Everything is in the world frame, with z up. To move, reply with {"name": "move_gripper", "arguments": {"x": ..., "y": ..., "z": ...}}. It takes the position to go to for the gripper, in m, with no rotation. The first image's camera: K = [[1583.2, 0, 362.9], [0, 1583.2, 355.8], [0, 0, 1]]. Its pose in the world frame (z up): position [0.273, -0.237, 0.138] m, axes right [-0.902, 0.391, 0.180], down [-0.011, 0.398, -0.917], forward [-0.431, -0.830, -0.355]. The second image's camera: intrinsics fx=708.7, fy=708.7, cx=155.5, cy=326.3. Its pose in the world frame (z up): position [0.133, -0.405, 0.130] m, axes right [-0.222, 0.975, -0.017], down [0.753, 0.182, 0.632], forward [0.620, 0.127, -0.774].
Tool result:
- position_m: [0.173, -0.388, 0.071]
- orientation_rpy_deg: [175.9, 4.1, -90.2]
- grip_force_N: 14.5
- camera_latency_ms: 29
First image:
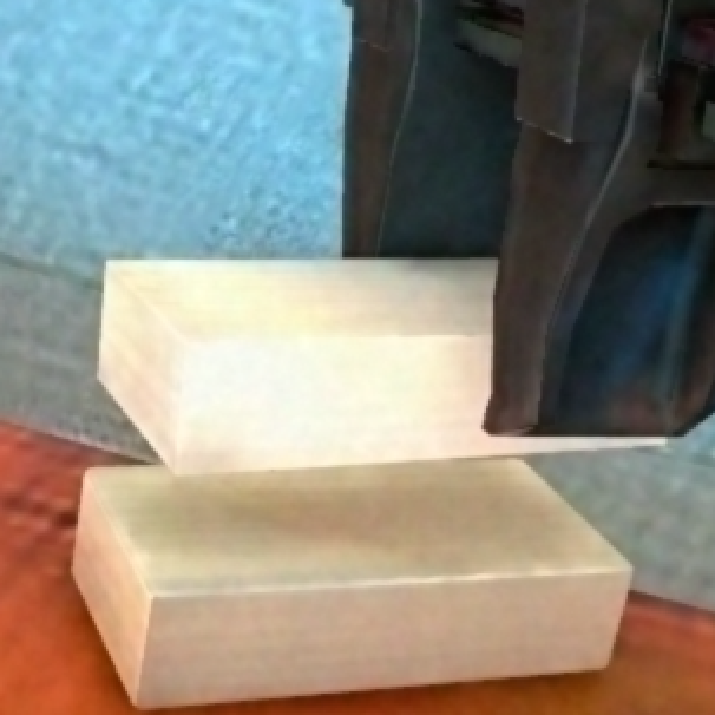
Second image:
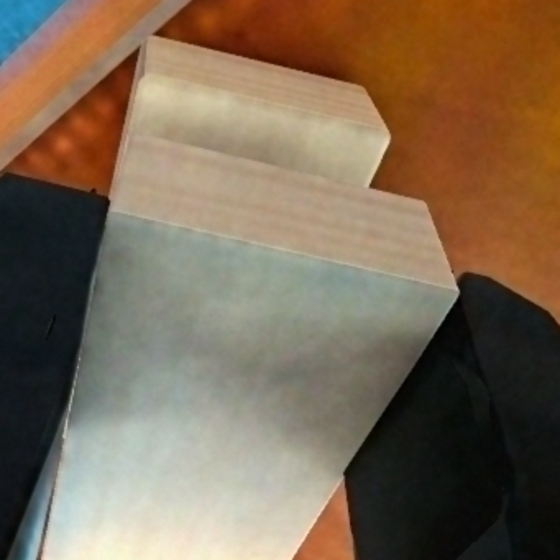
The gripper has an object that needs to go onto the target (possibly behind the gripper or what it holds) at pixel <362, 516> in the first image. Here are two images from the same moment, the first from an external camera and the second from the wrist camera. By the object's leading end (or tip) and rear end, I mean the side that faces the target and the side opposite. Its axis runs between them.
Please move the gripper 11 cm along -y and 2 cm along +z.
{"name": "move_gripper", "arguments": {"x": 0.173, "y": -0.498, "z": 0.091}}
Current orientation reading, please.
[175.9, 4.1, -90.2]
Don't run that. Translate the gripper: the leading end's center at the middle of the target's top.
{"name": "move_gripper", "arguments": {"x": 0.173, "y": -0.388, "z": 0.057}}
